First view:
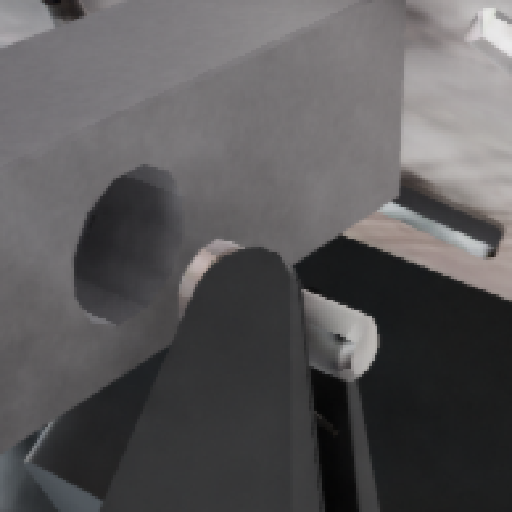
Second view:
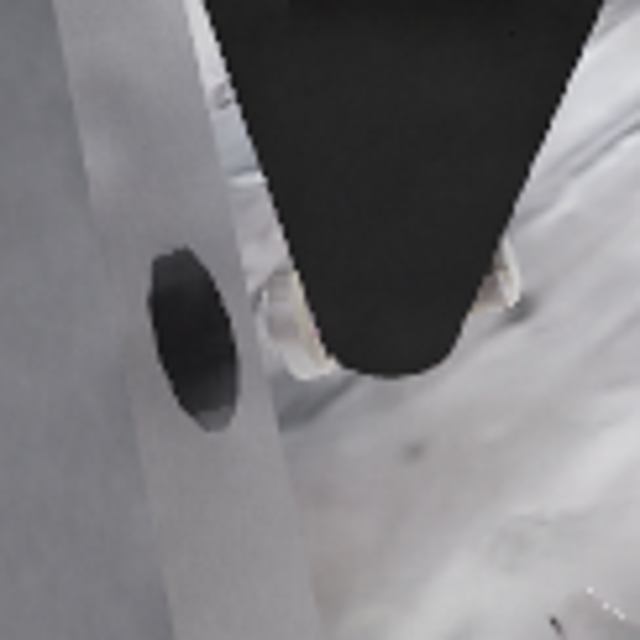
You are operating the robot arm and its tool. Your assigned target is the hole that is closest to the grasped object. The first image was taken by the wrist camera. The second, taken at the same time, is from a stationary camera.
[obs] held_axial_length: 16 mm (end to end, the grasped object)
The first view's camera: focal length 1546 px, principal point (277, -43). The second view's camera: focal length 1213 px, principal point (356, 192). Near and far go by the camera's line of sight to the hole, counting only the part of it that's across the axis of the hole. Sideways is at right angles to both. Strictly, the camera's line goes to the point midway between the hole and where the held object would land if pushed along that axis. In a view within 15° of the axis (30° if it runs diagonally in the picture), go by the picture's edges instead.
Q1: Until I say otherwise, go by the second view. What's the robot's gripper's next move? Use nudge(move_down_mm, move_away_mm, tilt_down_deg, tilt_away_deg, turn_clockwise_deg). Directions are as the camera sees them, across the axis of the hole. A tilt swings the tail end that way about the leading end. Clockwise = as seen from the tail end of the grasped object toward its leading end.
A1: nudge(-0.8, 1.6, 0, 1, 0)
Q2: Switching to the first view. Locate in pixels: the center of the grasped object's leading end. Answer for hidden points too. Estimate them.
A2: (196, 280)
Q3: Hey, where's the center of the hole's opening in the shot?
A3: (130, 245)
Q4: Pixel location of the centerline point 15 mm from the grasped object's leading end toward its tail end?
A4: (355, 347)
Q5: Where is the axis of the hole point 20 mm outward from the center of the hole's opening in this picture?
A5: (335, 329)
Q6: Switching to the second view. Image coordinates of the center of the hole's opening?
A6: (196, 336)
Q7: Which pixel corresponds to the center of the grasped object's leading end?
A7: (273, 327)
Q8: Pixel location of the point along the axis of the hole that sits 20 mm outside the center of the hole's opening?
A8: (484, 257)
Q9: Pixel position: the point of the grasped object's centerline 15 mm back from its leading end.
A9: (498, 268)
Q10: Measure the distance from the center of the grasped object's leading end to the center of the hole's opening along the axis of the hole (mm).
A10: 5.9 mm
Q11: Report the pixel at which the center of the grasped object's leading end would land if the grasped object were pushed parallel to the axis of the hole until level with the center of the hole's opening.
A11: (190, 349)
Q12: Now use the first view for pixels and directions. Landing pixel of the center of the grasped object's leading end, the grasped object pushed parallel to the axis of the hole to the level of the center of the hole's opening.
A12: (139, 257)
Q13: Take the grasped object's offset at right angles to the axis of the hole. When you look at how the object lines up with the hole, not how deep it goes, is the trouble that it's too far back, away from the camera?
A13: Yes
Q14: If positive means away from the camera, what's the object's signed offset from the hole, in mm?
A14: +1.7 mm
